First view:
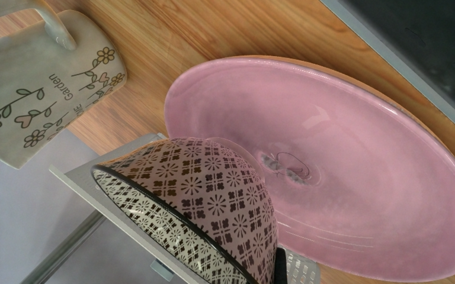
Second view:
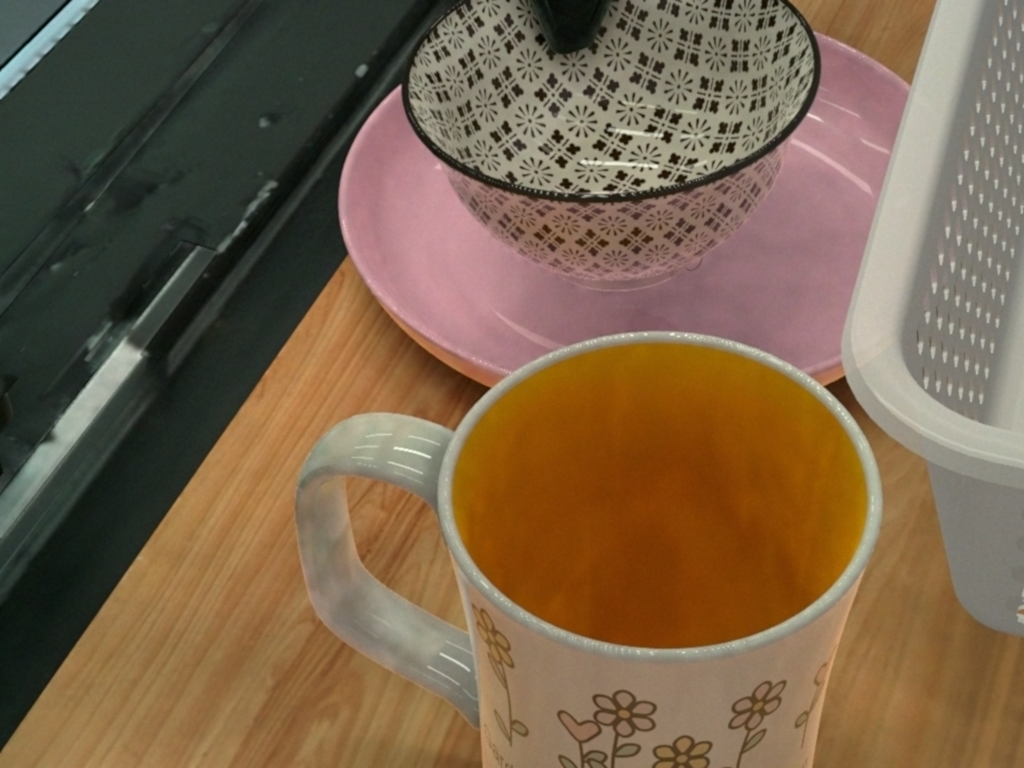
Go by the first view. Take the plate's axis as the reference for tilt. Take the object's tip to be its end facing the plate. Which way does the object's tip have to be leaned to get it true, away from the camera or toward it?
Toward
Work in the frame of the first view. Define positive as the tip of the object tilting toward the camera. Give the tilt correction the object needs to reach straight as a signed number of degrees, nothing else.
3
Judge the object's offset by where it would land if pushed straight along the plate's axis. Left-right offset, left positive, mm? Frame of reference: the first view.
34.2 mm
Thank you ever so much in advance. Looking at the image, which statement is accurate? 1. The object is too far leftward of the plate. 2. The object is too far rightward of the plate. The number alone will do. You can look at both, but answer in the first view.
1
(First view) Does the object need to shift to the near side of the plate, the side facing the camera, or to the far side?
far
